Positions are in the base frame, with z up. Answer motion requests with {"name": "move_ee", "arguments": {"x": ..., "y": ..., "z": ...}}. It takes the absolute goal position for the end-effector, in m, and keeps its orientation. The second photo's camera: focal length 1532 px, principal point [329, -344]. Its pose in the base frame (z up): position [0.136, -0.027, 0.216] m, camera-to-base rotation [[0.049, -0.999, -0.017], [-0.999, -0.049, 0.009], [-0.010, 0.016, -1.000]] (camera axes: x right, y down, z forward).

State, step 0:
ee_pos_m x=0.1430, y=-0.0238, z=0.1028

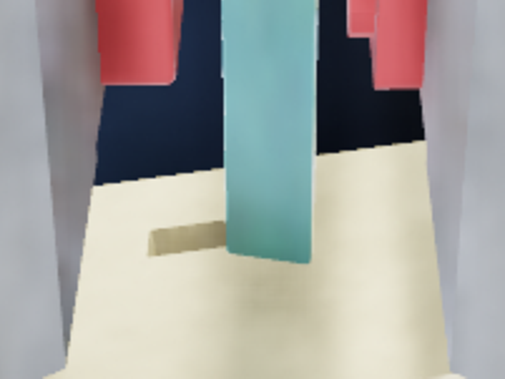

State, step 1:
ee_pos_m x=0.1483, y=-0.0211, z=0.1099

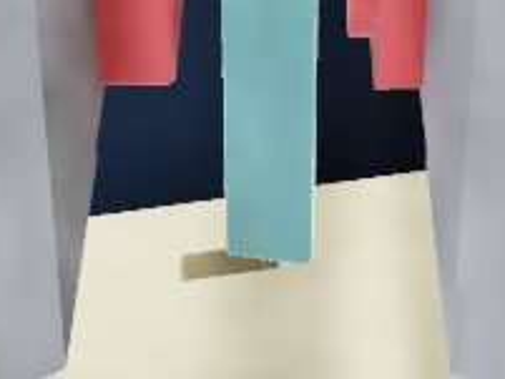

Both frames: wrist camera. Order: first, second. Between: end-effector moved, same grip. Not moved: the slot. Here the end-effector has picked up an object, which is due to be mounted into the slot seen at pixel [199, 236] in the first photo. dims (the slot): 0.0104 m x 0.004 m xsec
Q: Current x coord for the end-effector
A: 0.1483 m

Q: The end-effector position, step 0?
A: x=0.1430, y=-0.0238, z=0.1028
